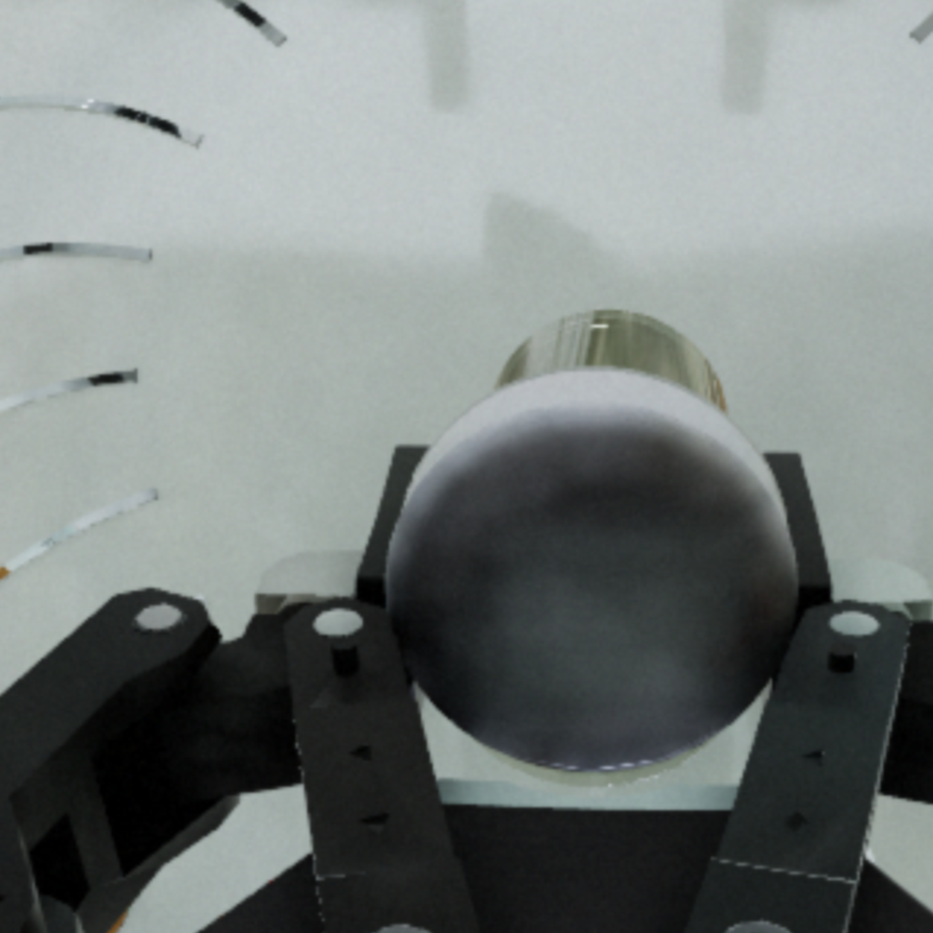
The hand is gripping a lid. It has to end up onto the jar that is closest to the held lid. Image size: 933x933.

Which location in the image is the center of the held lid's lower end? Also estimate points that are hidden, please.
(593, 551)
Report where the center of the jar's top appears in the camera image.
(591, 659)
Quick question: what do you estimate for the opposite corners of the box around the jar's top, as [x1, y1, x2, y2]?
[435, 515, 751, 788]
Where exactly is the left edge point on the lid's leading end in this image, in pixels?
(399, 537)
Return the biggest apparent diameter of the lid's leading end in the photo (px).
387
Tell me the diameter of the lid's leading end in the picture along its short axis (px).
353
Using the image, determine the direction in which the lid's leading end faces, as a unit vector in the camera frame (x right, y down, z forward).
[0.06, -0.18, 0.98]
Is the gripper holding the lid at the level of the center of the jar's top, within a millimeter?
no
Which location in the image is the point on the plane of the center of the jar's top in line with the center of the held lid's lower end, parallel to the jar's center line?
(594, 538)
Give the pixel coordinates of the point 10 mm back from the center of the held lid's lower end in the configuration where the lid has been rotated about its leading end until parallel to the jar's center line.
(590, 589)
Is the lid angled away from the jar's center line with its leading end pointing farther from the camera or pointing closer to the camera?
farther
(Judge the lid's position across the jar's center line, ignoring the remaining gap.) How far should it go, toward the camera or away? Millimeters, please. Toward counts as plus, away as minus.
-16.2 mm
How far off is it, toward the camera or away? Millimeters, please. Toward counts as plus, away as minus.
+16.2 mm
